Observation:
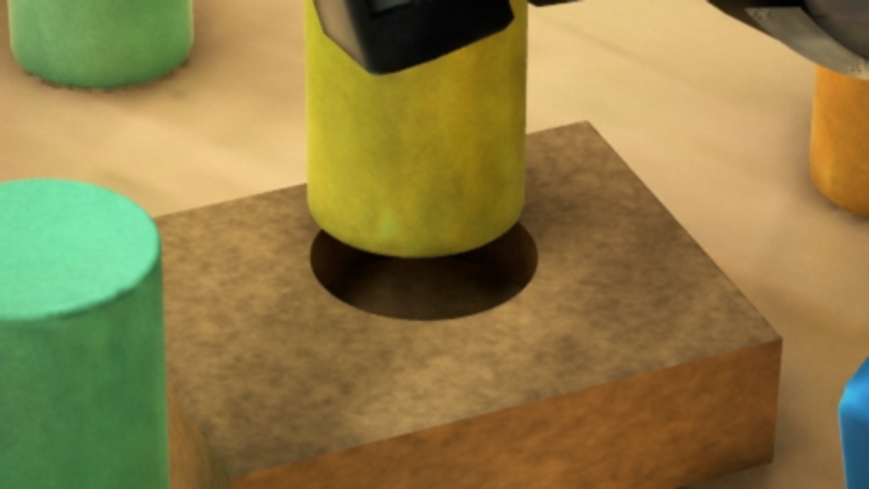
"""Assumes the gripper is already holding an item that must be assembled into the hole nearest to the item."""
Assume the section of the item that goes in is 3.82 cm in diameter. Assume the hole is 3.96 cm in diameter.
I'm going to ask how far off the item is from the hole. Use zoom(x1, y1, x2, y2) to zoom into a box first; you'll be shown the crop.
zoom(240, 0, 660, 420)
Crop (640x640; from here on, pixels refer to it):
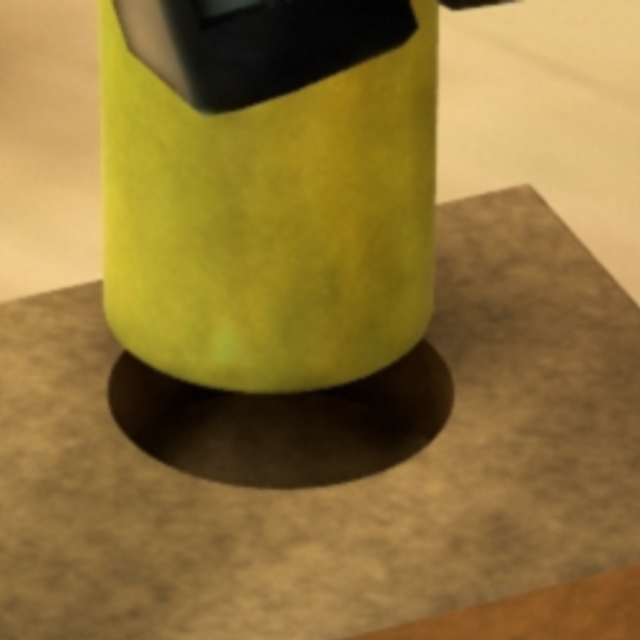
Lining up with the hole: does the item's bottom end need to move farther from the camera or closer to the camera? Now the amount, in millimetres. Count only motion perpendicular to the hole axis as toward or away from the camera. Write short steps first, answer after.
Lower end at [268, 310], hole at [280, 390]
Gap along the axis ≈ 2.4 mm
Pushed straight in, it lands at [268, 327]
Its miss has a component of 62.9 px farther from the camera
Scale that way ≈ 4.82 px/mm
Offset = 62.9 / 4.82 = 13.0 mm
=> Closer, 13.0 mm
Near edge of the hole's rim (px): [279, 490]
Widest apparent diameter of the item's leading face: 329 px
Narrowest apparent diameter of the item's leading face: 171 px
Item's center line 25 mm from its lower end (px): [269, 121]
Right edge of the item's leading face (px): [433, 311]
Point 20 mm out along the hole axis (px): [282, 241]
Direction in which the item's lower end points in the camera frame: [-0.01, 0.85, 0.53]
